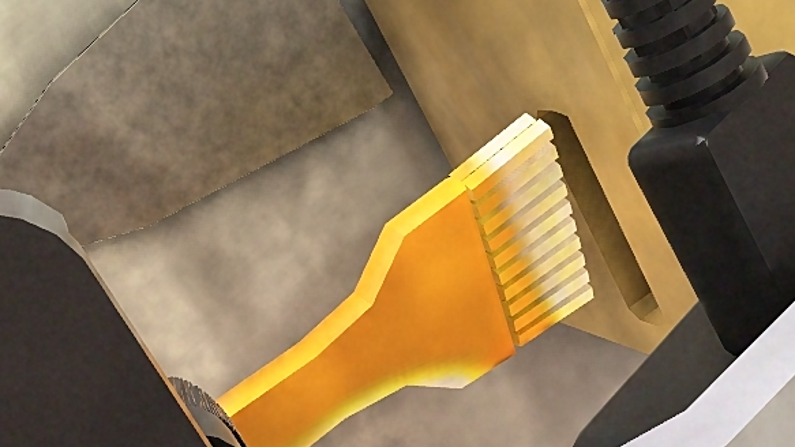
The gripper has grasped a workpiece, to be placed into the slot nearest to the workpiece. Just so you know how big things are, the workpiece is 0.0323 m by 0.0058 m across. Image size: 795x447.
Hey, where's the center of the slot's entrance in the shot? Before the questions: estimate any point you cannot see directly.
[601, 220]

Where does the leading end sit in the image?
[560, 208]

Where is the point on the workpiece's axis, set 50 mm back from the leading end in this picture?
[278, 415]

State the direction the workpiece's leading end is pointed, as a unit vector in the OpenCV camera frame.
[0.79, -0.56, 0.25]

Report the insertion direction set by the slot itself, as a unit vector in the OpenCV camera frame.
[0.81, -0.55, 0.19]

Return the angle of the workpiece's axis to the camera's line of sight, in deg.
64°

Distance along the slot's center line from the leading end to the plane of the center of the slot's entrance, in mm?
3.8 mm

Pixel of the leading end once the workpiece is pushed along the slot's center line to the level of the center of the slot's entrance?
[580, 194]

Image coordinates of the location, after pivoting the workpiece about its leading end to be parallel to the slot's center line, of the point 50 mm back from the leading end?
[270, 409]

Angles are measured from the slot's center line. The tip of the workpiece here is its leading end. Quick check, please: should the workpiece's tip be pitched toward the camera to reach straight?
Yes

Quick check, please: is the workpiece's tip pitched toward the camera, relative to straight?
No

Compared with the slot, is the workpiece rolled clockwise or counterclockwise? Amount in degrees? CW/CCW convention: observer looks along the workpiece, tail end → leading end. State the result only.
clockwise, 20°

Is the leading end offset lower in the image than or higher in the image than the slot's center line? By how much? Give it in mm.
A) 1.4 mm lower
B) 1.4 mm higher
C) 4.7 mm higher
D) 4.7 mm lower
C

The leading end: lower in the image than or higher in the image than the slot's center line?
higher

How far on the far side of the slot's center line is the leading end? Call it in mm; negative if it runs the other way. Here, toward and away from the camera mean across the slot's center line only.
+0.4

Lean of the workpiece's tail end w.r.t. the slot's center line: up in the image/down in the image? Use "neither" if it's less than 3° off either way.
neither
